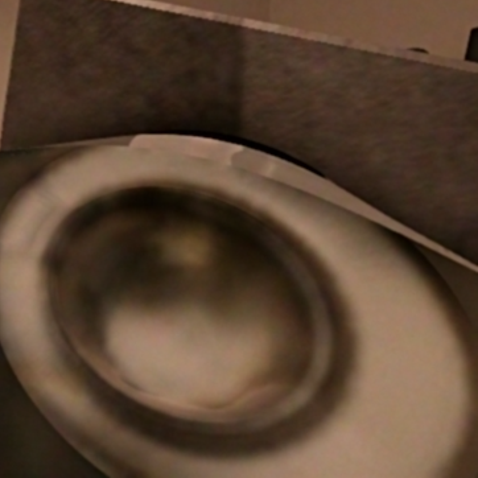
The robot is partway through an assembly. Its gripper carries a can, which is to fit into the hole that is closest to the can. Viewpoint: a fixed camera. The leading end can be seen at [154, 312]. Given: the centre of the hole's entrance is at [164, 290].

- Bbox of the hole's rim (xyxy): [37, 131, 398, 418]
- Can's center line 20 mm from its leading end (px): [118, 392]
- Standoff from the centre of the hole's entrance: 9.0 mm
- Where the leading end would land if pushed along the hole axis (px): [163, 287]
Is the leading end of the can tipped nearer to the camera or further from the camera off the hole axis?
Further
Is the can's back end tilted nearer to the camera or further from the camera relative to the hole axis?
Nearer
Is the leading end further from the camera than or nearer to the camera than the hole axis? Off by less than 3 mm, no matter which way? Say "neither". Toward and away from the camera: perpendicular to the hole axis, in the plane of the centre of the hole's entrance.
neither
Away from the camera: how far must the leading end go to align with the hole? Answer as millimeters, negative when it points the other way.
0.5
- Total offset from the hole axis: 0.6 mm
